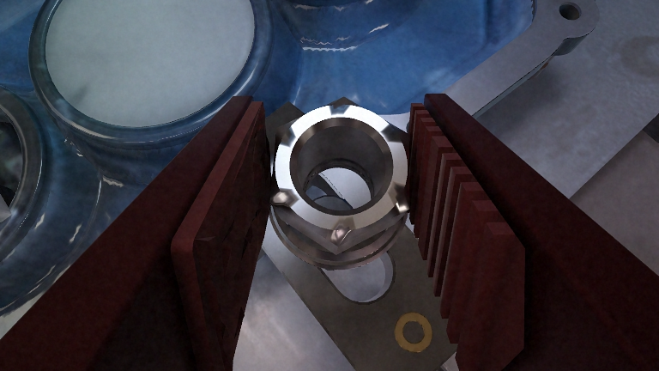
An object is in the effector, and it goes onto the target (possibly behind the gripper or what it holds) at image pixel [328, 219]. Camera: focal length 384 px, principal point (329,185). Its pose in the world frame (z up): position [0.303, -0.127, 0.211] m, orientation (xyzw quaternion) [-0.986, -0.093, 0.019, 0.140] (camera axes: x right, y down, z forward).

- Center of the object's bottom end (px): (337,199)
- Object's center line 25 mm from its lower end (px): (341,164)
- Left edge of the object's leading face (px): (268,199)
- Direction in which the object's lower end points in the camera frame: [0.00, 0.27, 0.96]
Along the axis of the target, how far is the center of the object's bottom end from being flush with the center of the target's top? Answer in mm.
Can't tell exactly when looking along the axis: probably 4 to 15 mm. A look from the side would help.
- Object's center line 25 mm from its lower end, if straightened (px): (339,162)
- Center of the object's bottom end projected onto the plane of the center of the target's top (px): (337,211)
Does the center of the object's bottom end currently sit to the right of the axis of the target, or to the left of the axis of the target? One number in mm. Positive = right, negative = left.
2.2
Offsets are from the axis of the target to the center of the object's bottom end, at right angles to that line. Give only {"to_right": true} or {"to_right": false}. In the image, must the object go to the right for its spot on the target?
{"to_right": false}
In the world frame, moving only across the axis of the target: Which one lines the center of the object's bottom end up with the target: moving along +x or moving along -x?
-x
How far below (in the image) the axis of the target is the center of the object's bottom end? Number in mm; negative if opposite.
-2.3
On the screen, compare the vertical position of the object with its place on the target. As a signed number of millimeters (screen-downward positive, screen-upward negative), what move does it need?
+2.3 mm
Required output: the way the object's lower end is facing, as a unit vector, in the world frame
[-0.02, 0.01, -1.00]
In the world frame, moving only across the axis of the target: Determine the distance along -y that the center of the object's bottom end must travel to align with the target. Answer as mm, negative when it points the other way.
2.7
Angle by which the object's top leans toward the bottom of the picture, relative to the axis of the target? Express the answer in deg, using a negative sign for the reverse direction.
0.8
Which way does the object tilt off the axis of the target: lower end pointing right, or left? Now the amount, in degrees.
Left, 0.7°
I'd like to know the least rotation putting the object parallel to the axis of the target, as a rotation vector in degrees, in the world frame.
[-1, -1, 0]
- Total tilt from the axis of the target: 1.1°
